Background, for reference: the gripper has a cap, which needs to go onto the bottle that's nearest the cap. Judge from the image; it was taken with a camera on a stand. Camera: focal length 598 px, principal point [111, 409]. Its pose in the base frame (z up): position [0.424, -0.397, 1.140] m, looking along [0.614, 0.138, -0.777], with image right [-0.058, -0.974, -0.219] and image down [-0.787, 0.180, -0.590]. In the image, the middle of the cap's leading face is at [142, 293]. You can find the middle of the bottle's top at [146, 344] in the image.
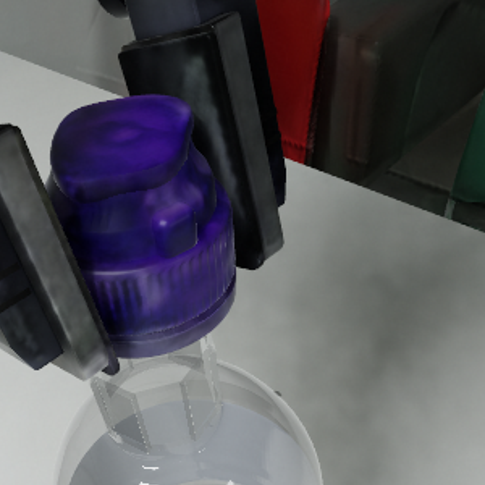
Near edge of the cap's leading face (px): [158, 357]
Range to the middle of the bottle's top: 11.8 cm
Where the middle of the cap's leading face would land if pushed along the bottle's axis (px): [155, 350]
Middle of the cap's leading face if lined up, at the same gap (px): [132, 287]

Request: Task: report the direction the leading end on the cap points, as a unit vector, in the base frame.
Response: [-0.05, 0.05, -1.00]

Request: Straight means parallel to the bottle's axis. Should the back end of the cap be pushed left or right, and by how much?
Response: Left, 3°

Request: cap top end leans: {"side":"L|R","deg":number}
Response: {"side":"R","deg":3}

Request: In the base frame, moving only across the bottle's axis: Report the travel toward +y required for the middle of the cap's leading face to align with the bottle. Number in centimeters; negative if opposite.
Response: 0.16

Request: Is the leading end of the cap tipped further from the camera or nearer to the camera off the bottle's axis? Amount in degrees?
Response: Nearer, 3°

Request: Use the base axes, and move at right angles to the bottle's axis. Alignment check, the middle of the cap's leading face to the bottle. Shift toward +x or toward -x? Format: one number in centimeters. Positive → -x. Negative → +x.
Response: -0.21

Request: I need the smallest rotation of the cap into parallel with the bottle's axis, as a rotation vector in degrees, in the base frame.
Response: [-3, -3, 0]

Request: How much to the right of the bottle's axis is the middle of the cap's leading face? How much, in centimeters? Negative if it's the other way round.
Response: 0.14

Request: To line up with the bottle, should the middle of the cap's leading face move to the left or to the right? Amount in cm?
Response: Left, 0.14 cm

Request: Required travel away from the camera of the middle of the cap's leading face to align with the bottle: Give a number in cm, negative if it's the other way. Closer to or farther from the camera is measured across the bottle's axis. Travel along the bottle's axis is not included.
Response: 0.22

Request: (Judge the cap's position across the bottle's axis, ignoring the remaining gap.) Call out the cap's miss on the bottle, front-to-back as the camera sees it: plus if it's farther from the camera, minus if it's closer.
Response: -2.2 mm
